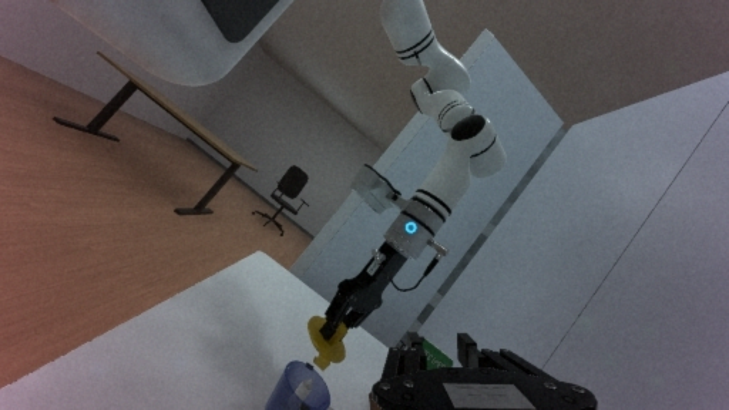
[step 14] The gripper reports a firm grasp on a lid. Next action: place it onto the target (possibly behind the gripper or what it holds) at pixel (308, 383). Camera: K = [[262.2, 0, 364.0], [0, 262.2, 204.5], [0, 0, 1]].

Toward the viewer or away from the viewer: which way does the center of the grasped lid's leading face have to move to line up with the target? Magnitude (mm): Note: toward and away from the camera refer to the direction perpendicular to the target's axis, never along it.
Hard to tell from this view: probably between 47.0 mm toward and 34.0 mm toward. I'd look again from closer, or from another side.

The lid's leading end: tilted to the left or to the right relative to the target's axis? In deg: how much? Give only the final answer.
Left, 9°

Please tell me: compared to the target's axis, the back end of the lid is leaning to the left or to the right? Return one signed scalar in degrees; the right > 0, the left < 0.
9

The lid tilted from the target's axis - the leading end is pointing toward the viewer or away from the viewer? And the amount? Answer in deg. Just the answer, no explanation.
Away, 5°
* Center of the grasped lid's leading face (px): [321, 343]
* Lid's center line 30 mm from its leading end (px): [337, 328]
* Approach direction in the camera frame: [-0.63, 0.78, -0.07]
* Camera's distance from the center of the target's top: 38.3 cm
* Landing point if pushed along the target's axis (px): [307, 360]
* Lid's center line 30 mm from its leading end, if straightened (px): [335, 325]
